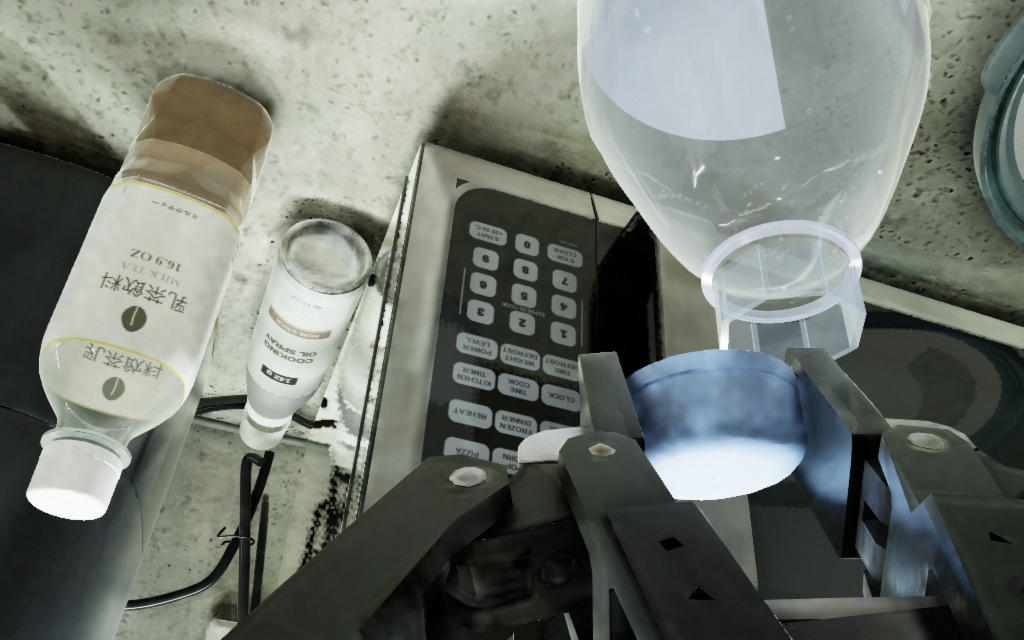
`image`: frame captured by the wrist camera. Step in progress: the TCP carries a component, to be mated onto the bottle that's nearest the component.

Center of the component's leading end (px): x=703, y=391
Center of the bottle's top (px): x=790, y=335
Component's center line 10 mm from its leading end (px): x=711, y=442
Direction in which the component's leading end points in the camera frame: [-0.02, -0.85, 0.53]
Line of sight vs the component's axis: 63°
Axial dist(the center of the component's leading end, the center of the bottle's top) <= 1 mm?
No
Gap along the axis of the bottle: 11 mm
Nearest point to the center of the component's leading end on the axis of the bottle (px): x=798, y=384
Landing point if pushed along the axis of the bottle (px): x=699, y=343
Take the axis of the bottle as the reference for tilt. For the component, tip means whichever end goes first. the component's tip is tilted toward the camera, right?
yes
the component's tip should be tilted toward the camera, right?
no
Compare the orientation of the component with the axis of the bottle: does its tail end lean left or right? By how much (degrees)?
3° right
